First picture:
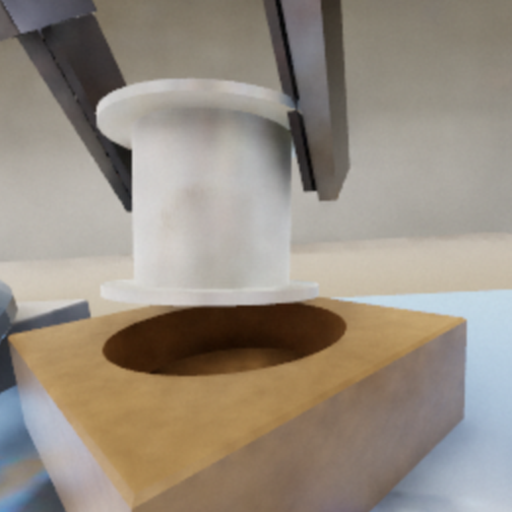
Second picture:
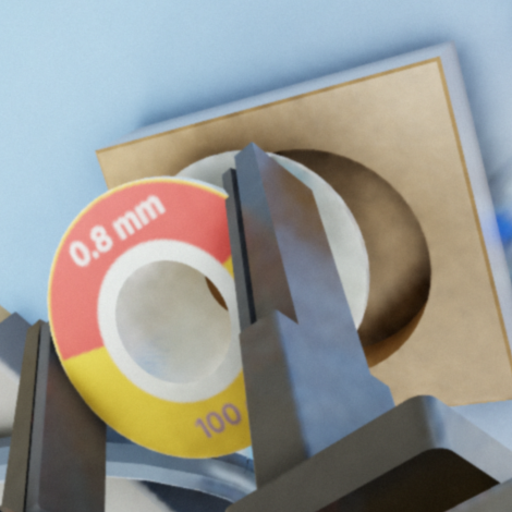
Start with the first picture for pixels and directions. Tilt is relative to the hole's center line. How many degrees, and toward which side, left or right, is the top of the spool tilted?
5 degrees, right
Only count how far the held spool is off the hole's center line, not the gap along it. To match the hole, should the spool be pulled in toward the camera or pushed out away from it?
Pulled in
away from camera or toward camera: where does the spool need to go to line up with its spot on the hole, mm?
toward camera, 10.2 mm
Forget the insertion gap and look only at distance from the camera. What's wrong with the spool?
Too far from the camera.
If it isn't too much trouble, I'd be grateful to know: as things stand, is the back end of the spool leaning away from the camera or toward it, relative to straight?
Away
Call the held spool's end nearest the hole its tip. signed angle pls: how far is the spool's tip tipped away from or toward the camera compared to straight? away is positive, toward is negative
-5°
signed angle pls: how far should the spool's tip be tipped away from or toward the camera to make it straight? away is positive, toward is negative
+5°
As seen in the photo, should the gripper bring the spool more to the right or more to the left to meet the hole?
It should bring it more to the right.
